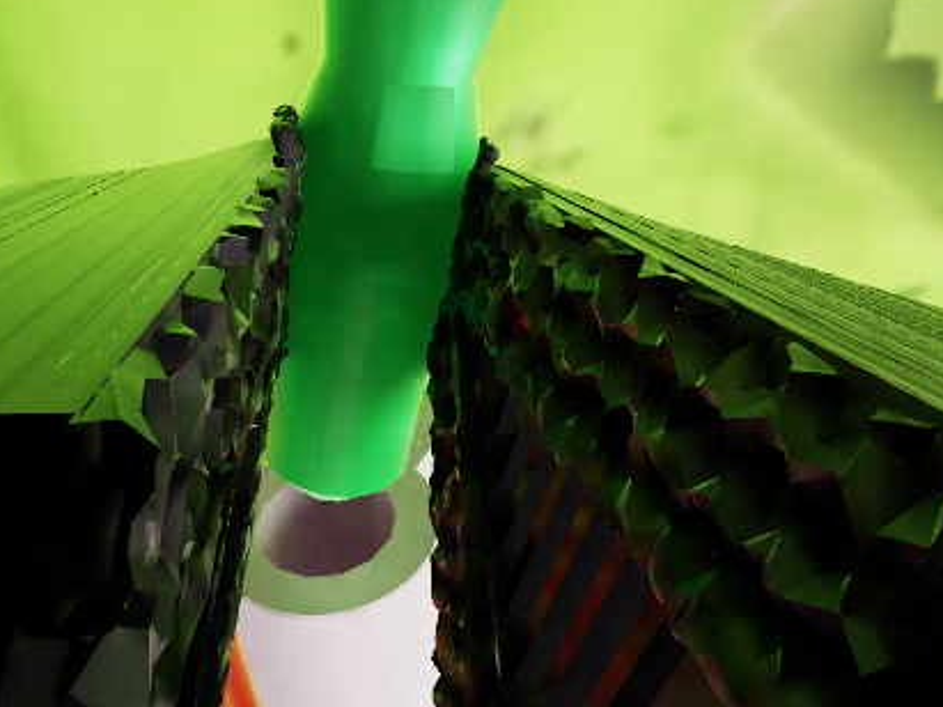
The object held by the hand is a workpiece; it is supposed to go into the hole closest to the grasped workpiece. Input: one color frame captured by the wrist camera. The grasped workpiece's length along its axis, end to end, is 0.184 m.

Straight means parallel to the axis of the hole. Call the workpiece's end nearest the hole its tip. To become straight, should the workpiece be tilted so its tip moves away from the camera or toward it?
It should be tilted so its tip moves toward the camera.
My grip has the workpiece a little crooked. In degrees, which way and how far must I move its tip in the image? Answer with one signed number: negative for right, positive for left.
-15.3°
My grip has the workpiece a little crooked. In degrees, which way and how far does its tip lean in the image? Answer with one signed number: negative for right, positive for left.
15.3°
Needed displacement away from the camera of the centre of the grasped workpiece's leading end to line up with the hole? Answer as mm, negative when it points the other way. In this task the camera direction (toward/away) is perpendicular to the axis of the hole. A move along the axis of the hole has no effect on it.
7.0
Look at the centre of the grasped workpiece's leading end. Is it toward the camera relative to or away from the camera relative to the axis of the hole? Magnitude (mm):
toward, 7.0 mm
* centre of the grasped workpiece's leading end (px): (329, 468)
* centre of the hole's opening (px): (325, 520)
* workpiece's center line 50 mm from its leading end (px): (396, 69)
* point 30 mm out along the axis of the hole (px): (288, 344)
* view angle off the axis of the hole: 45.0°
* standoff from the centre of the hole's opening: 15.5 mm
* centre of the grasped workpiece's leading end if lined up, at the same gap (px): (307, 435)
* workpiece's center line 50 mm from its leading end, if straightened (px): (249, 69)
